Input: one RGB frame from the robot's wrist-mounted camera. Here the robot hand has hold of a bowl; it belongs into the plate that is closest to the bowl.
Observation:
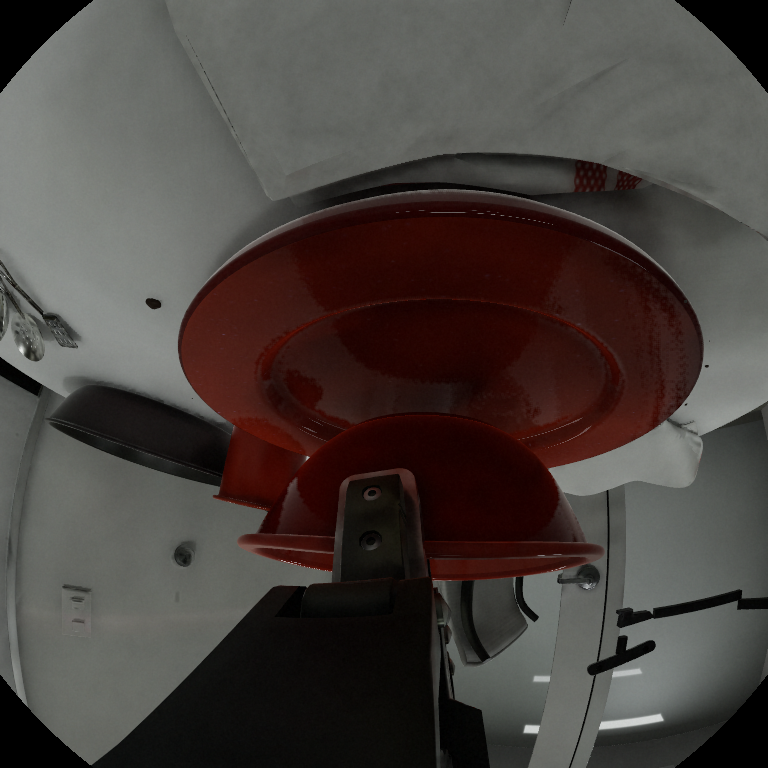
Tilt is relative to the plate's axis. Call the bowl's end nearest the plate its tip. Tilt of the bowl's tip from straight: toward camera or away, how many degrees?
Away, 11°
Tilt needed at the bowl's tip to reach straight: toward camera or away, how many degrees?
Toward, 11°
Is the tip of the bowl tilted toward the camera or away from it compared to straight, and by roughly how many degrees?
Away from the camera, 11°
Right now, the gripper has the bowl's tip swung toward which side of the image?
Left
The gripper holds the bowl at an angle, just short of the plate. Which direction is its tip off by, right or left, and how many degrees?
Left, 2 degrees
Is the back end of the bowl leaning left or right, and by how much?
Right, 2°
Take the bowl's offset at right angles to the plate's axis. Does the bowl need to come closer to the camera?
Yes.
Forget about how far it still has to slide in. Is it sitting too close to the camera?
No
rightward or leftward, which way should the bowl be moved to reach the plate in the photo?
rightward
